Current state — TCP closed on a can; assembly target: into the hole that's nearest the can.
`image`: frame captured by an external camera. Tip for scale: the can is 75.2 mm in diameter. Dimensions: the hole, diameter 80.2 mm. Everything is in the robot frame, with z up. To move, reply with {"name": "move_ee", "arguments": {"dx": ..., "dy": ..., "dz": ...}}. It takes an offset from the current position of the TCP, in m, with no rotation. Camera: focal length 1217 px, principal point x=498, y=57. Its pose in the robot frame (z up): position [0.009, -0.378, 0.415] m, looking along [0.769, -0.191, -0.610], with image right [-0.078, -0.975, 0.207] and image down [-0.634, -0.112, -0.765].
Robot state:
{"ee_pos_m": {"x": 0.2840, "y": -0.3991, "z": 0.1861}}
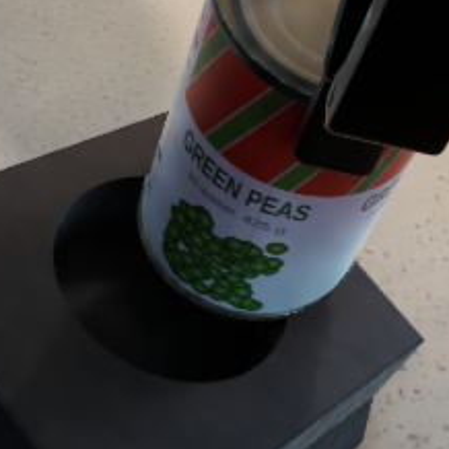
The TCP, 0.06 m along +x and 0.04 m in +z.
{"name": "move_ee", "arguments": {"dx": 0.0600, "dy": 0.0000, "dz": 0.0400}}
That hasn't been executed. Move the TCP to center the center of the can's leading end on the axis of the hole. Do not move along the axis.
{"name": "move_ee", "arguments": {"dx": -0.0207, "dy": 0.0171, "dz": 0.0066}}
